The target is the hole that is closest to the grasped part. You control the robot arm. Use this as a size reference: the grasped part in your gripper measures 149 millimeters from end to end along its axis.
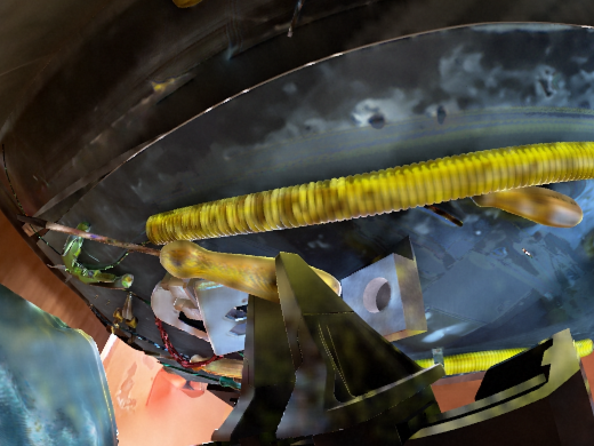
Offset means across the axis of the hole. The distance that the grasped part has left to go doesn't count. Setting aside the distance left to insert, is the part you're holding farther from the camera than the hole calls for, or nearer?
Nearer

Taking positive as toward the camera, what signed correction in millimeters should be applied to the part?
-3.0 mm

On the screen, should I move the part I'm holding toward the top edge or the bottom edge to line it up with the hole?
top

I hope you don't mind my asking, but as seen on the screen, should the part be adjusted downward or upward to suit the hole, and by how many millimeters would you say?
Upward, 3.1 mm
